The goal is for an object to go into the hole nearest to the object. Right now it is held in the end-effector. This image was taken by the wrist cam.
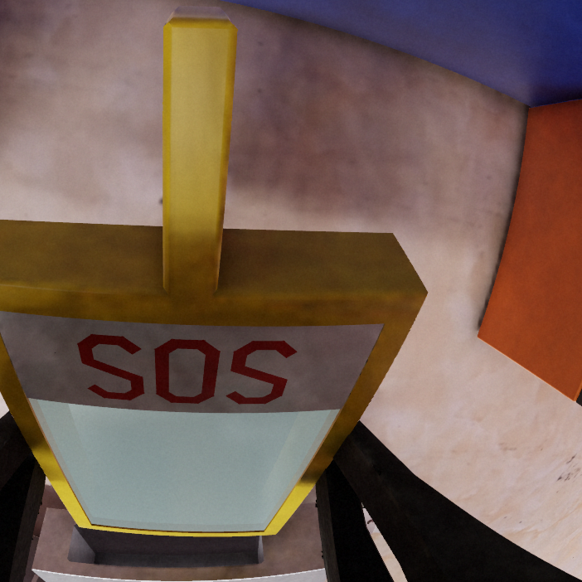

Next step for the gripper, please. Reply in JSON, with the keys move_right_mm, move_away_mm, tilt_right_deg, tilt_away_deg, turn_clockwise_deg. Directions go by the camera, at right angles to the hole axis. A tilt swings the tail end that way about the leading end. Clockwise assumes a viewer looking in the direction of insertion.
{"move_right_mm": -8.6, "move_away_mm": -5.6, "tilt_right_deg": -4, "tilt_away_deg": 10, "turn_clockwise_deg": -1}

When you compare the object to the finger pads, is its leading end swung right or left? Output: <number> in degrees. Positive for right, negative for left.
-1

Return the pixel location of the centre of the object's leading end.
(178, 516)

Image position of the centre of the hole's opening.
(163, 547)

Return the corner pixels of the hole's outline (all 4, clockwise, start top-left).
(74, 523), (260, 522), (264, 563), (66, 561)

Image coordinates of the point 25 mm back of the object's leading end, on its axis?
(179, 494)

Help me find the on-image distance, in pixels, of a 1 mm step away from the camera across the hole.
2.3

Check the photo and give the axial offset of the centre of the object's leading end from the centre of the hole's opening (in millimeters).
12

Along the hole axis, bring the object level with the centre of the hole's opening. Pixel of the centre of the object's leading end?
(181, 528)

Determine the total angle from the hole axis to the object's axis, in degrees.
11
